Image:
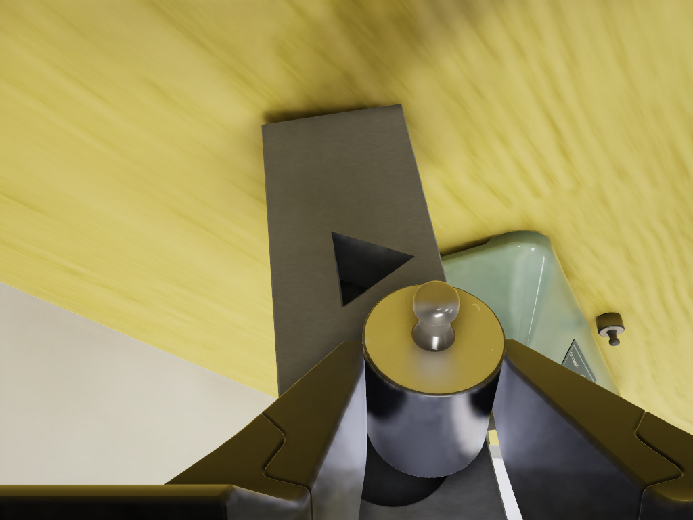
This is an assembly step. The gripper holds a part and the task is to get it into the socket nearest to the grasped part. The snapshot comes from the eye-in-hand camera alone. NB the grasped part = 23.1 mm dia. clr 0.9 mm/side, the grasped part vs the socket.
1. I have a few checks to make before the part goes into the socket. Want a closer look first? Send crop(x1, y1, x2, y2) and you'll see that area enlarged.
crop(230, 150, 600, 520)
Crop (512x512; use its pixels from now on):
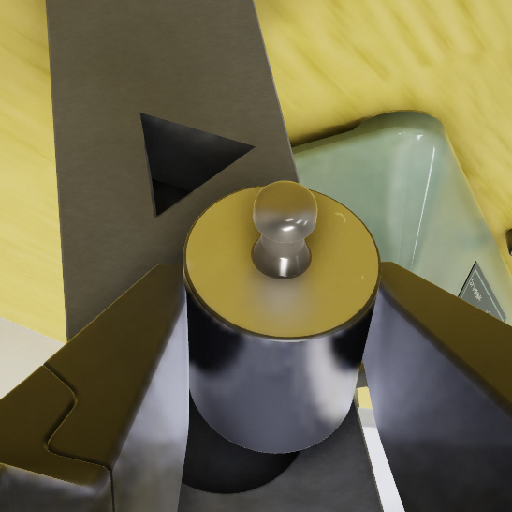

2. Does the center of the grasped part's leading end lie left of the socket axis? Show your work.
Leading end at [270, 375], socket at [223, 400]
Gap along the axis ≈ 2.5 mm
Pushed straight in, it lands at [269, 380]
Its miss has a component of 46.4 px right
Scale that way ≈ 7.08 px/mm
Offset = 46.4 / 7.08 = 6.6 mm
So: No

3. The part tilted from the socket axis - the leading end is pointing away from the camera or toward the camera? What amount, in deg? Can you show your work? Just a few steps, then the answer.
If it were straight, the part would be seen about 18° from end-on
It's seen about 31° from end-on
Its tail end leans 31 - 18 = 13° away from the camera, so its leading end points toward the camera
So: Toward, 13°

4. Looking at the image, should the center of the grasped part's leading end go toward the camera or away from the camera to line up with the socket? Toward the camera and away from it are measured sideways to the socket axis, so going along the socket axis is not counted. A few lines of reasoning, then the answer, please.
Leading end at [270, 375], socket at [223, 400]
Gap along the axis ≈ 2.5 mm
Pushed straight in, it lands at [269, 380]
Its miss has a component of 21.3 px away from the camera
Scale that way ≈ 7.01 px/mm
Offset = 21.3 / 7.01 = 3.0 mm
So: Toward
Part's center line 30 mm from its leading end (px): [282, 237]
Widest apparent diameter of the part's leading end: 167 px
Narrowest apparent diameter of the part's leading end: 146 px
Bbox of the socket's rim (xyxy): [136, 316, 312, 493]
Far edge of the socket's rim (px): [225, 316]
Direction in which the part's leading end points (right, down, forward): [0.04, 0.71, 0.70]
